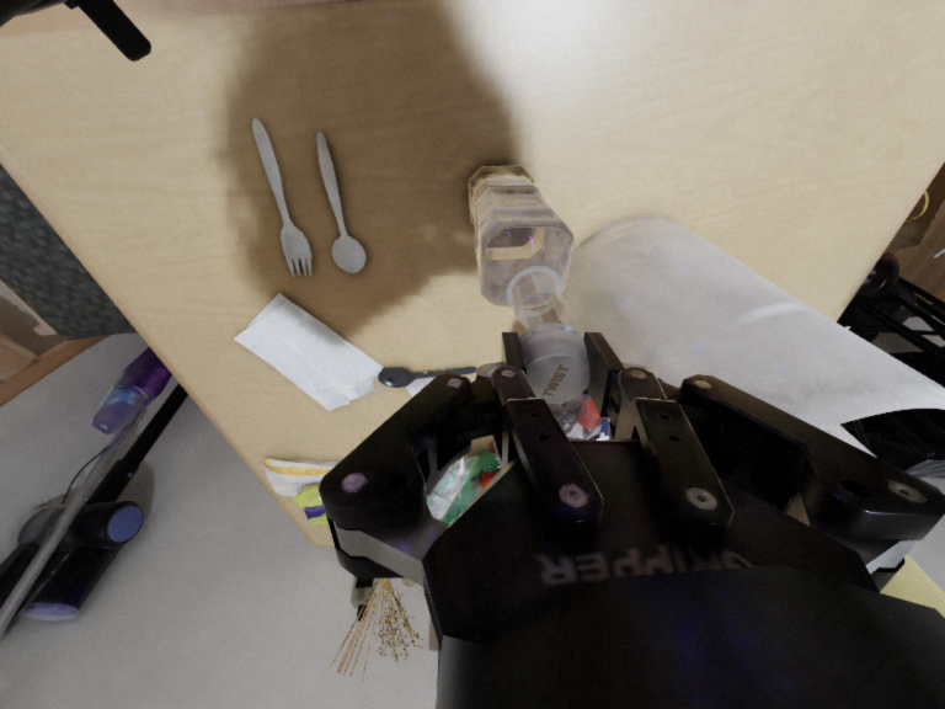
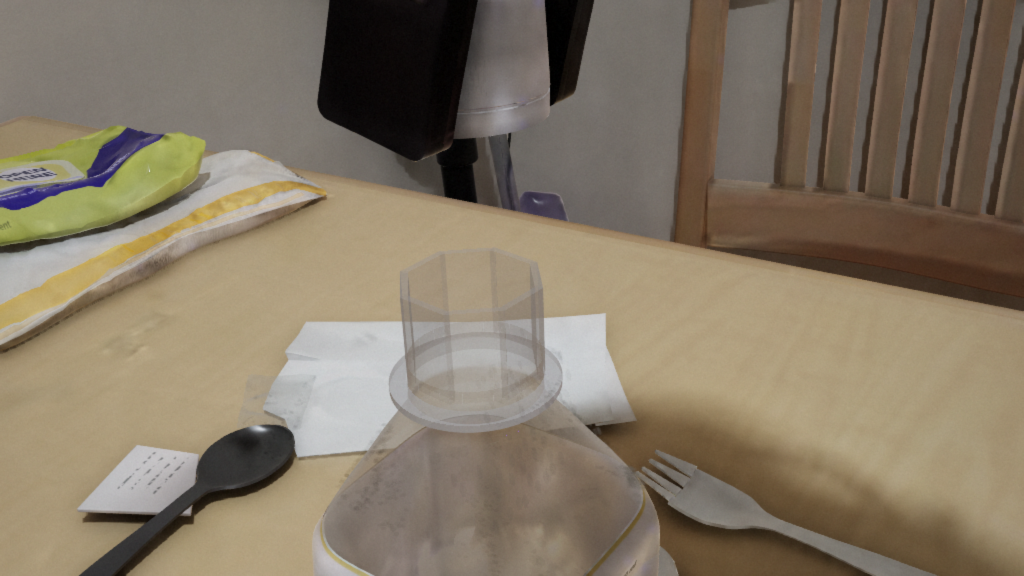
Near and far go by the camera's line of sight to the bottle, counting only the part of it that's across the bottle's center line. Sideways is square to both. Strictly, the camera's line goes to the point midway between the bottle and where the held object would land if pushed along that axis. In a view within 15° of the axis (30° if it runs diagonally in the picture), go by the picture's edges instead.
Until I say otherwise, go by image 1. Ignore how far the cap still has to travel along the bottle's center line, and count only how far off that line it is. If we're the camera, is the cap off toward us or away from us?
away from us

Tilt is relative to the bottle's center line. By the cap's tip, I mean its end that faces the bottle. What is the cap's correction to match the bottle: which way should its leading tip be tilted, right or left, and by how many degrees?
Left, 5 degrees

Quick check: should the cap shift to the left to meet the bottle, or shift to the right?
It should shift to the right.

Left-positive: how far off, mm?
2.6 mm

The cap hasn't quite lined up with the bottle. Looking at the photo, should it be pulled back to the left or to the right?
It should be pulled back to the right.
